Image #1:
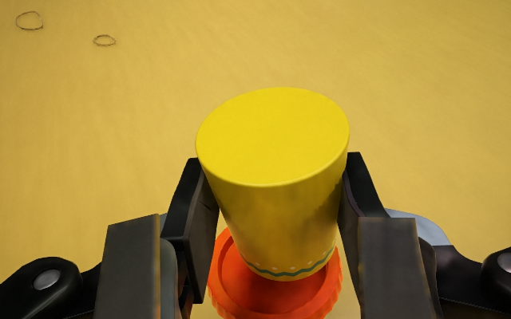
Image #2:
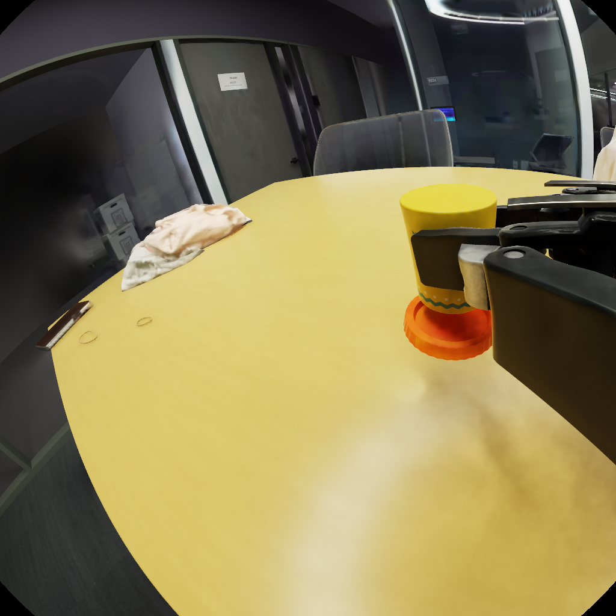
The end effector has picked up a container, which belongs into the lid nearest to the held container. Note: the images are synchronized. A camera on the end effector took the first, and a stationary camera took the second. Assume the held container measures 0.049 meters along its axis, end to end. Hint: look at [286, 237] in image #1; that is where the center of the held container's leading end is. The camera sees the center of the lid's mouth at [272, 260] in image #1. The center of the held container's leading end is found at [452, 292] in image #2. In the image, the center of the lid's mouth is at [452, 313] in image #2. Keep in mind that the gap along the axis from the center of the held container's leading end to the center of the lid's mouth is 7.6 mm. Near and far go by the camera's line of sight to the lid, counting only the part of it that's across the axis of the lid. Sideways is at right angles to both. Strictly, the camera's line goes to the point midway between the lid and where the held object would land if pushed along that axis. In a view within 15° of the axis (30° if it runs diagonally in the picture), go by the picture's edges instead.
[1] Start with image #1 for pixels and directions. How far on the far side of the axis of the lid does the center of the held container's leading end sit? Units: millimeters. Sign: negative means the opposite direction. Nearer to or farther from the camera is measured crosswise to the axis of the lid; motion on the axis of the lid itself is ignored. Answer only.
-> 3.7
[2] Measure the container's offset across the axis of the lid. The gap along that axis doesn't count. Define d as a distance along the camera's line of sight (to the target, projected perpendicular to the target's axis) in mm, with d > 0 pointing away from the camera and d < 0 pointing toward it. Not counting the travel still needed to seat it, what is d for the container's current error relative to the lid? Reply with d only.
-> 3.7
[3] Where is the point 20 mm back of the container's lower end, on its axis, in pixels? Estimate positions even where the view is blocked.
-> [280, 200]
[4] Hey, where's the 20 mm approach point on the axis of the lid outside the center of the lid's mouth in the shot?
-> [267, 226]
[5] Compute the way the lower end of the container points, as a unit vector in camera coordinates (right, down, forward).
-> [0.14, 0.73, 0.67]
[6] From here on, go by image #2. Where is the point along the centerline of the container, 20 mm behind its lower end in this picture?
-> [451, 256]
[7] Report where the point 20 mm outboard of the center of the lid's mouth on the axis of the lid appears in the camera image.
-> [453, 278]
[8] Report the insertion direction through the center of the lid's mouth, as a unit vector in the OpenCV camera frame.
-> [0.25, 0.80, 0.55]
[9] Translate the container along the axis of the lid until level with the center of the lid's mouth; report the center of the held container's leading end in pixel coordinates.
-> [451, 304]
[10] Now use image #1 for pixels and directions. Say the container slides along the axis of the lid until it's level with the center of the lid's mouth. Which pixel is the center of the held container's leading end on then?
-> [287, 250]
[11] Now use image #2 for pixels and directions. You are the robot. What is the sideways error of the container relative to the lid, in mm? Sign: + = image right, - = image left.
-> -0.6 mm
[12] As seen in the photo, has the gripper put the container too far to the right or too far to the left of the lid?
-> It has put it too far to the left.
